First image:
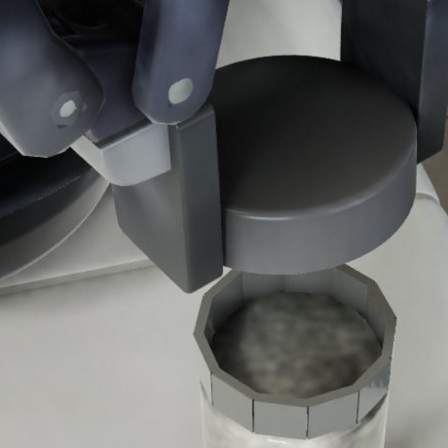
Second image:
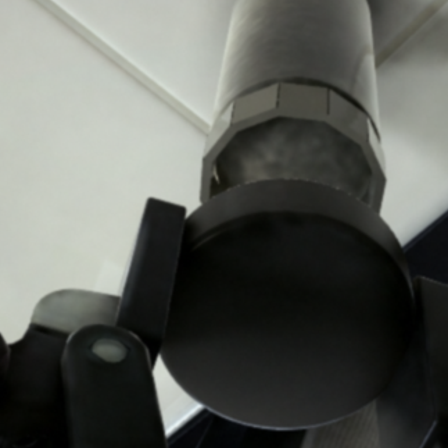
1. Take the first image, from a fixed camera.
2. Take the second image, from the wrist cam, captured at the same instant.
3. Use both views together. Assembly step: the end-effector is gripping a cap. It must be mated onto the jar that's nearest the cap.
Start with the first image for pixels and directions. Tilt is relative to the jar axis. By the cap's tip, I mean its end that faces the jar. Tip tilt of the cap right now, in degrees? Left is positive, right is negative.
-3.1°
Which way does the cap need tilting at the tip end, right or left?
Left
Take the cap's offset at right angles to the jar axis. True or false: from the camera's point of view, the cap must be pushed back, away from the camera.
False
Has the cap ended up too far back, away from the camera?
Yes
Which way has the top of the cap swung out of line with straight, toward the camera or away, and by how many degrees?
Away from the camera, 3.8°
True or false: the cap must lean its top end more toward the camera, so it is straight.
True
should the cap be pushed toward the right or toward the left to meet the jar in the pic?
toward the right
